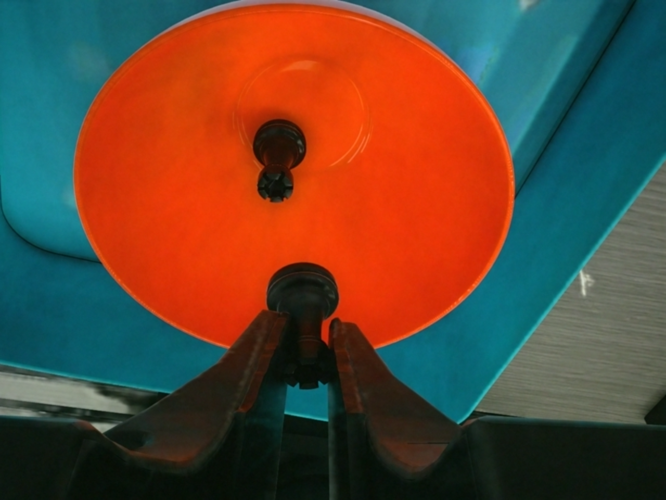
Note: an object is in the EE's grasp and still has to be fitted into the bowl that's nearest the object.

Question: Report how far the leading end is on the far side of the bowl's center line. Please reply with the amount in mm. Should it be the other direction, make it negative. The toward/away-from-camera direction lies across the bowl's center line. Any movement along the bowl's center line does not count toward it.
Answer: 5.5

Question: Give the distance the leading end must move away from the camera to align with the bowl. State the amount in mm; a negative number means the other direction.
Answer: -5.5

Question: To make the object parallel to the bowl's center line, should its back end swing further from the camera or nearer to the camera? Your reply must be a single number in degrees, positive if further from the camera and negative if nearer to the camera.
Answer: 1

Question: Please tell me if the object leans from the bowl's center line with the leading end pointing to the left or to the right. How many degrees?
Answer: 5° left

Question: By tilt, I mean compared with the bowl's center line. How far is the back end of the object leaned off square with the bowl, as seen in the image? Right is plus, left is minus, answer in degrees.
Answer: 5°

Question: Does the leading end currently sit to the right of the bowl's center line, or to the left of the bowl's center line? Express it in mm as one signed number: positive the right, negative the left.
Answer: 2.5
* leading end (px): (301, 287)
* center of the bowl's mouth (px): (296, 222)
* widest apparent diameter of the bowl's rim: 428 px
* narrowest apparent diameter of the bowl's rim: 341 px
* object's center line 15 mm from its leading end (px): (305, 332)
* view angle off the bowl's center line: 39°
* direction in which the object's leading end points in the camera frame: [-0.09, -0.64, 0.76]
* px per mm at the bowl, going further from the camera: 3.0
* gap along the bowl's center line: 18.6 mm
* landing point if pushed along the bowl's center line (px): (304, 238)
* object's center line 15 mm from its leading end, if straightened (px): (299, 332)
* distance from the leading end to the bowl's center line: 6.0 mm
